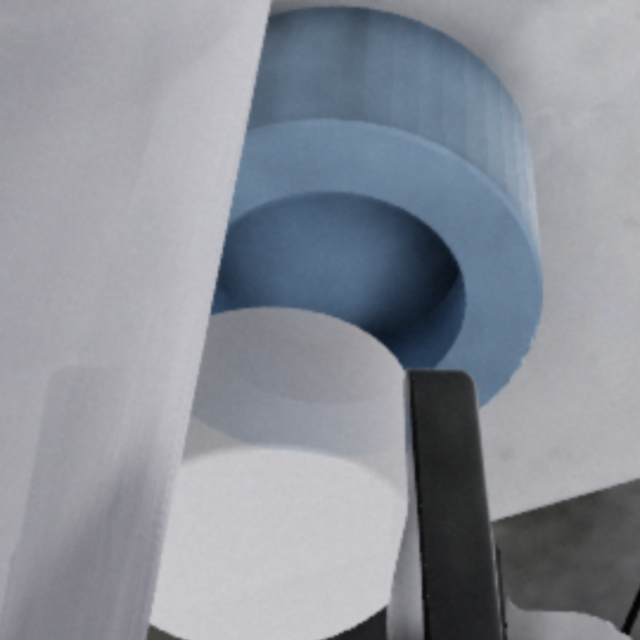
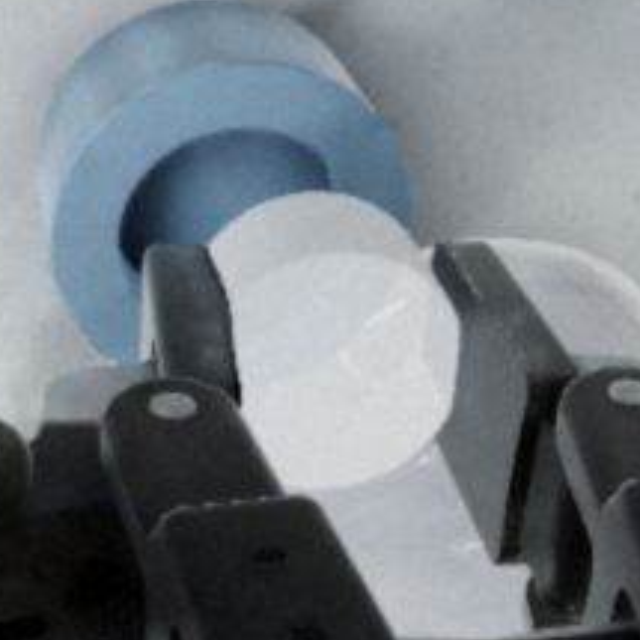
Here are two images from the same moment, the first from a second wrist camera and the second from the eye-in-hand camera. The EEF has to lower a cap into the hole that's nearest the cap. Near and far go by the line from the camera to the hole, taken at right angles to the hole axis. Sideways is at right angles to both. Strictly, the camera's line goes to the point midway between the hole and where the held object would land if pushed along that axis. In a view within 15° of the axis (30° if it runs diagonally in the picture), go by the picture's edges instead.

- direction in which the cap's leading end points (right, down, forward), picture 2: [-0.01, -0.26, 0.97]
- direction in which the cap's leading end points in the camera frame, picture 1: [-0.12, -0.57, 0.82]
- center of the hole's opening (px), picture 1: [330, 302]
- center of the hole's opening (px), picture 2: [235, 236]
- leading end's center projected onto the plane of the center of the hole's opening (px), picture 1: [283, 296]
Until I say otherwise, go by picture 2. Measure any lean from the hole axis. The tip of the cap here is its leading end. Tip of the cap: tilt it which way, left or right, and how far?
1.6° to the left
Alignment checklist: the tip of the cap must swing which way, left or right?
left
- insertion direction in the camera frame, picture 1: [-0.06, -0.50, 0.86]
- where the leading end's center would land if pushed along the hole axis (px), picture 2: [275, 238]
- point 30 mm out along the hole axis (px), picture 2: [284, 354]
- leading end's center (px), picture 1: [268, 413]
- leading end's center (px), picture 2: [308, 308]
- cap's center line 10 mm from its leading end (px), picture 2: [322, 345]
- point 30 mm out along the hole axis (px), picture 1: [312, 499]
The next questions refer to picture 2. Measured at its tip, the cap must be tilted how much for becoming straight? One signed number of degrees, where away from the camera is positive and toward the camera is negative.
-5.4°
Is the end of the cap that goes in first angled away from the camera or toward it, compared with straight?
away
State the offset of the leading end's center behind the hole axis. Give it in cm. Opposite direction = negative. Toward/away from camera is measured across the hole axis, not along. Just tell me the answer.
0.26
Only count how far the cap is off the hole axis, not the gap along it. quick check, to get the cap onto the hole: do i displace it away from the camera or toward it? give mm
toward the camera, 2.6 mm
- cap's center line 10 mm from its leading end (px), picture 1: [265, 490]
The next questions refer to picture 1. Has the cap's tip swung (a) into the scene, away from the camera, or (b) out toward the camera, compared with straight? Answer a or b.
b
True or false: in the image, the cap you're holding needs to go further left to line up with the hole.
False
